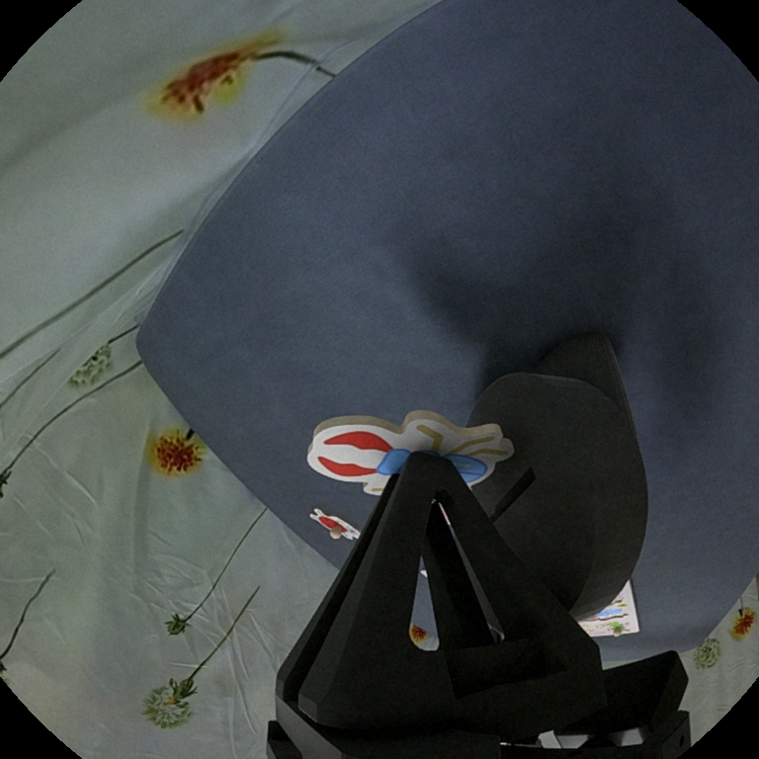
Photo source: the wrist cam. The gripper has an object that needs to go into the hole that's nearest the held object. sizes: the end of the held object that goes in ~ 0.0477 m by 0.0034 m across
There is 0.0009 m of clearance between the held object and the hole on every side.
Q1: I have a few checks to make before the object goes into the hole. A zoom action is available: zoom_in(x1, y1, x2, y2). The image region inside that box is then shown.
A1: zoom_in(230, 330, 630, 730)
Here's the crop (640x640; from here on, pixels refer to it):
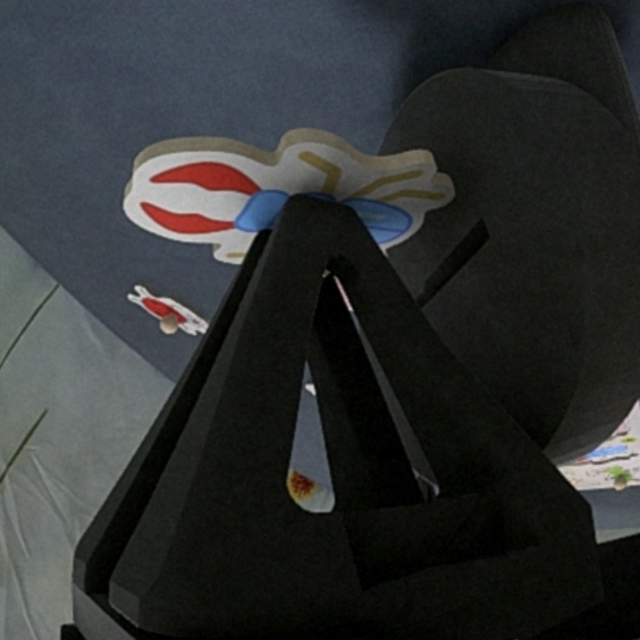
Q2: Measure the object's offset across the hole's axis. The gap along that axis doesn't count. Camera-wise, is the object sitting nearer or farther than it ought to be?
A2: farther
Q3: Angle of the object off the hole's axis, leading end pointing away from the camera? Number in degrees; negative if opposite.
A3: +9
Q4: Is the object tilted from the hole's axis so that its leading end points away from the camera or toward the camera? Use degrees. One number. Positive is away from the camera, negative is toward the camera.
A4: +9
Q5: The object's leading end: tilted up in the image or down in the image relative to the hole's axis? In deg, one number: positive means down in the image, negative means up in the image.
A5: +6
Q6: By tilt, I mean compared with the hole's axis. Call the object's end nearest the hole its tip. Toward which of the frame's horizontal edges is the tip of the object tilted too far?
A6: Toward the bottom edge
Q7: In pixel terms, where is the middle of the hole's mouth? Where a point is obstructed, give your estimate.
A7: (434, 283)
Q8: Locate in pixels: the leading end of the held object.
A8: (414, 226)
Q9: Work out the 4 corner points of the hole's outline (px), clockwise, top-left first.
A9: (482, 216), (490, 237), (395, 332), (391, 315)
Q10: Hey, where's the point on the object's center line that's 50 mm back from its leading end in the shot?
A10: (209, 196)
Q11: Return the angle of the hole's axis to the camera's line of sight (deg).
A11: 60°
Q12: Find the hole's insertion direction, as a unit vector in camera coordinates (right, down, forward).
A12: [0.99, 0.08, 0.14]
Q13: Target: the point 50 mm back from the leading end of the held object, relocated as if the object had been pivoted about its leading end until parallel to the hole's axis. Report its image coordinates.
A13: (200, 222)
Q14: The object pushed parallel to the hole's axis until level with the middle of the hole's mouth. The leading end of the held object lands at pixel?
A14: (430, 226)
